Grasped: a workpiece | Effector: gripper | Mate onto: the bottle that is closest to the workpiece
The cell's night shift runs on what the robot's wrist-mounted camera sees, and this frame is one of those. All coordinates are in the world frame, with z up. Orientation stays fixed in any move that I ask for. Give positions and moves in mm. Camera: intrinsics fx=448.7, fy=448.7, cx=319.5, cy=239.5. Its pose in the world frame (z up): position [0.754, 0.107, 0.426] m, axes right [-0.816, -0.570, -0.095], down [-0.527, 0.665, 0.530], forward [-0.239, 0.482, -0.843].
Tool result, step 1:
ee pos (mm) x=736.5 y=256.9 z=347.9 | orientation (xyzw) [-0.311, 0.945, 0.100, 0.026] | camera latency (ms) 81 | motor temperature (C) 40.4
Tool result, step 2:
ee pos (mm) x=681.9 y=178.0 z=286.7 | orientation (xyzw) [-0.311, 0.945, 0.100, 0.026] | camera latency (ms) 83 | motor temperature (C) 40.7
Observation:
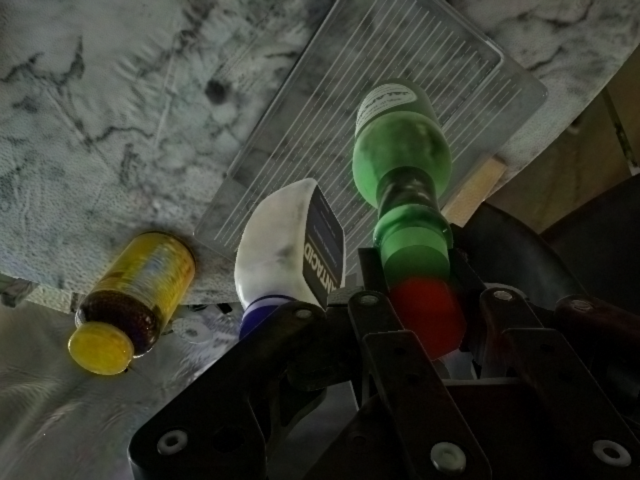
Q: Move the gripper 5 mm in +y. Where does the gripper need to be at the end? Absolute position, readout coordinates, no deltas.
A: x=681.9 y=183.0 z=286.7

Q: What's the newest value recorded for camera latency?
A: 83 ms

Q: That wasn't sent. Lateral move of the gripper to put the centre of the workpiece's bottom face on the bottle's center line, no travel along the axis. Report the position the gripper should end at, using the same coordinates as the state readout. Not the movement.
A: x=686.7 y=172.8 z=286.7

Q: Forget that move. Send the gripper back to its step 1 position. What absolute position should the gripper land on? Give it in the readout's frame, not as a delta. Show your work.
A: Now at x=681.9 y=178.0 z=286.7
Move by x=54.6 y=78.9 z=61.2
x: 681.9 + 54.6 = 736.5
y: 178.0 + 78.9 = 256.9
z: 286.7 + 61.2 = 347.9
Final answer: x=736.5 y=256.9 z=347.9
